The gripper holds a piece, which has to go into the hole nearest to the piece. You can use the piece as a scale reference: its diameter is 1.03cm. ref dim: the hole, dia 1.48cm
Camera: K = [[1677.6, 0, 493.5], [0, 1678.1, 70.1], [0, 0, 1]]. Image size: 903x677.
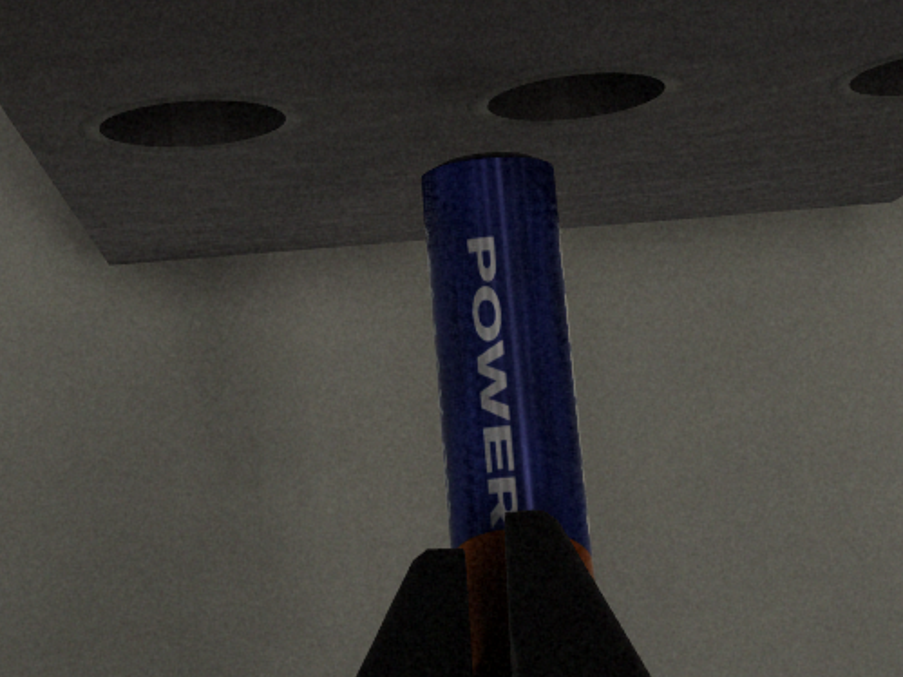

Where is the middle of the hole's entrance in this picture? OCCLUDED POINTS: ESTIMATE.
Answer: (576, 97)

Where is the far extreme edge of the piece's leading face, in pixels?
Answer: (489, 177)

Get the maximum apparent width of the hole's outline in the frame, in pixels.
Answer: 179 px

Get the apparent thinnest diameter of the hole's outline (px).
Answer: 43 px

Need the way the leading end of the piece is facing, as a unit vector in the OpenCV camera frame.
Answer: [-0.09, -0.96, 0.27]

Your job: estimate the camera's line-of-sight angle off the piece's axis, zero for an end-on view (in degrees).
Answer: 77 degrees

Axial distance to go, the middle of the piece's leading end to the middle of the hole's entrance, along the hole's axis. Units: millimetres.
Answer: 6.3 mm

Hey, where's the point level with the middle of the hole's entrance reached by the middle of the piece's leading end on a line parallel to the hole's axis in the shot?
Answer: (478, 85)

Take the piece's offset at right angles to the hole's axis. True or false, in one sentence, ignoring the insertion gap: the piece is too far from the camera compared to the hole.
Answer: False, it is not too far from the camera.

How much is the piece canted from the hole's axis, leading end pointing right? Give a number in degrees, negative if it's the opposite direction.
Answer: 1

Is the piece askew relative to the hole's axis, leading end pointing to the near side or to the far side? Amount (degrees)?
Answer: far side, 1 degree

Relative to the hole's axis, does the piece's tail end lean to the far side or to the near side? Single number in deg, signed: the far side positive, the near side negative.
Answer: -1
